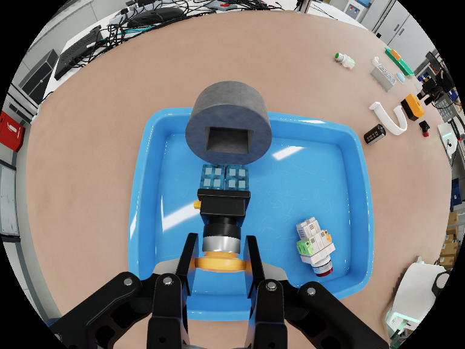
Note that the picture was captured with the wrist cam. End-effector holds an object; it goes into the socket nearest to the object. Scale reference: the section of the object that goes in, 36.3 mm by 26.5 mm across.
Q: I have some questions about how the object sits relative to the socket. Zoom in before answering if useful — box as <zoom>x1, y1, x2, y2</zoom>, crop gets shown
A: <zoom>110, 89, 370, 349</zoom>
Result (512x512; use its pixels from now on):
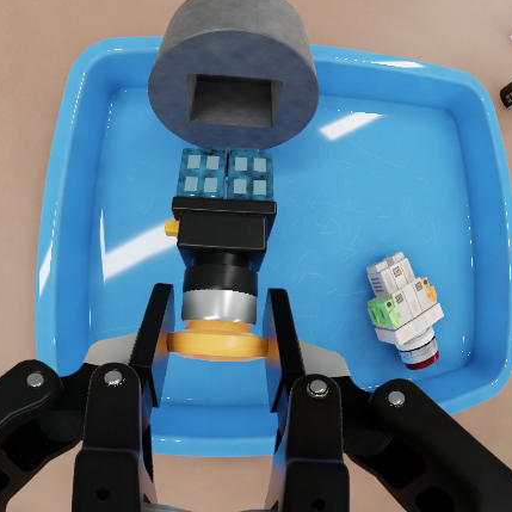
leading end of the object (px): [228, 158]
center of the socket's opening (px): [232, 102]
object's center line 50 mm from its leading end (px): [221, 276]
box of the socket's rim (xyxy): [185, 73, 283, 128]
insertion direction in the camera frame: [0.03, -0.83, 0.56]
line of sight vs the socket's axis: 45 degrees
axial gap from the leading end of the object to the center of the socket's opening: 22.6 mm
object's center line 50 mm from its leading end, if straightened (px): [220, 275]
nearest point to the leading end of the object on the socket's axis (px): [229, 142]
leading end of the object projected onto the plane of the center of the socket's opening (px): [231, 118]

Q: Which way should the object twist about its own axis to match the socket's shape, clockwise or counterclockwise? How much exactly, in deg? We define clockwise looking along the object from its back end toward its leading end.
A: clockwise, 2 degrees

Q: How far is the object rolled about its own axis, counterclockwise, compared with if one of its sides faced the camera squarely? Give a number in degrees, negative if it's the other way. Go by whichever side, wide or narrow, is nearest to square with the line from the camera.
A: +2

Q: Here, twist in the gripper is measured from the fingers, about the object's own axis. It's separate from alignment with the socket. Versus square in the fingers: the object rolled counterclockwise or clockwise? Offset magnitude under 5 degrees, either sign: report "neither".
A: neither

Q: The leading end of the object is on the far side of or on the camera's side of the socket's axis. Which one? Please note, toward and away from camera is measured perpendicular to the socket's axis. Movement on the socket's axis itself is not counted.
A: far side

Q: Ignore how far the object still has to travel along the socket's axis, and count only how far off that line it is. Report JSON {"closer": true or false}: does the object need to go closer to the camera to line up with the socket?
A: {"closer": true}
